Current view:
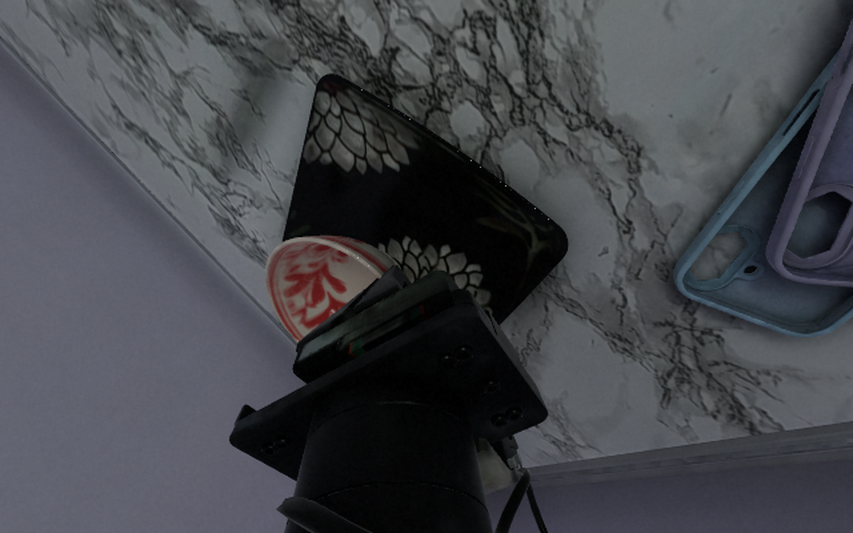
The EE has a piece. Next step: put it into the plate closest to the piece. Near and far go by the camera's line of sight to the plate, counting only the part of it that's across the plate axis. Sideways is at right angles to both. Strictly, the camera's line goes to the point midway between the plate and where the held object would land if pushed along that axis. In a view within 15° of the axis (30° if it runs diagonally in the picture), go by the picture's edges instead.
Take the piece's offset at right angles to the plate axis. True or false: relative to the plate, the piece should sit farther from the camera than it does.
False
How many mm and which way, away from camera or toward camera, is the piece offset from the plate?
17.8 mm away from the camera.
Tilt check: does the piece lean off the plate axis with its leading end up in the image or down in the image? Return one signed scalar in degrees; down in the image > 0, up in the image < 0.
-2
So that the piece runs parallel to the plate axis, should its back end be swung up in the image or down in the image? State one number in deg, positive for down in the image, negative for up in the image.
-2
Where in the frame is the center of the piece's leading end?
x=377, y=273
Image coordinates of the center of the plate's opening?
x=389, y=258
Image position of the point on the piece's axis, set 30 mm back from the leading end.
x=356, y=294
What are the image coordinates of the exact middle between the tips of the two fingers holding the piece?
x=394, y=278
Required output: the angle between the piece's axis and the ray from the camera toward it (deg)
46°
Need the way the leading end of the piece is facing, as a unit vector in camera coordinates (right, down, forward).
[0.39, -0.50, 0.78]
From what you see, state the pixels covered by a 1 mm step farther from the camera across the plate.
1.0
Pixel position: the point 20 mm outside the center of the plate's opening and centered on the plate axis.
x=376, y=270
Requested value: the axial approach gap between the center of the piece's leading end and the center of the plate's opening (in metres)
0.0042 m
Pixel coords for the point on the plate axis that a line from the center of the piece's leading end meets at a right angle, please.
x=387, y=260
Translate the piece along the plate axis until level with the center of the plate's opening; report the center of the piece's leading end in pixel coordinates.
x=379, y=271
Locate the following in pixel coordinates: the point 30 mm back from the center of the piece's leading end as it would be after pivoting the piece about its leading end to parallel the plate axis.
x=355, y=293
